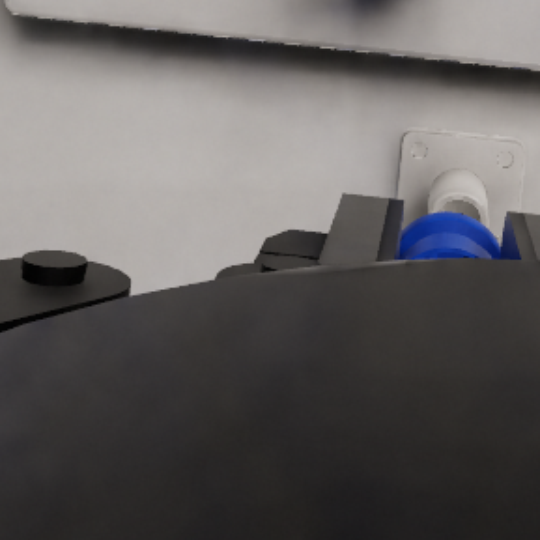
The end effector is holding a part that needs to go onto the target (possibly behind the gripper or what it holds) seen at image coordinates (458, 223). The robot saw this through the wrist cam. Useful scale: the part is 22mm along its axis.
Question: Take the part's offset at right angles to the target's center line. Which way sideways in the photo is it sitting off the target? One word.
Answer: left
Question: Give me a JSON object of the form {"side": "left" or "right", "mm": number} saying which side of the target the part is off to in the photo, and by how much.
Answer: {"side": "left", "mm": 1.6}
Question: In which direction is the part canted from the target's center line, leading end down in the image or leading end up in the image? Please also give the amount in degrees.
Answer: 0°
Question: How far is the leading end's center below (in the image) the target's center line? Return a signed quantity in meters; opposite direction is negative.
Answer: -0.0028
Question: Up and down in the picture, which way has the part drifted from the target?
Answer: Up
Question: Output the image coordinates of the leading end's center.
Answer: (446, 270)
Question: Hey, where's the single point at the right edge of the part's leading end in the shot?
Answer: (506, 270)
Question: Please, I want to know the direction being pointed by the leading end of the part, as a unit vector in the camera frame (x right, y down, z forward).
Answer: [0.03, -0.06, 1.00]
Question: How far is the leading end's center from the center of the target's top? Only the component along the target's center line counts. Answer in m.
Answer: Hard to tell when looking along the axis: roughly 0.0140 to 0.0370 m. A look from the side would settle it.
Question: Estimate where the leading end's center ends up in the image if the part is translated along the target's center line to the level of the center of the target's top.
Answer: (446, 202)
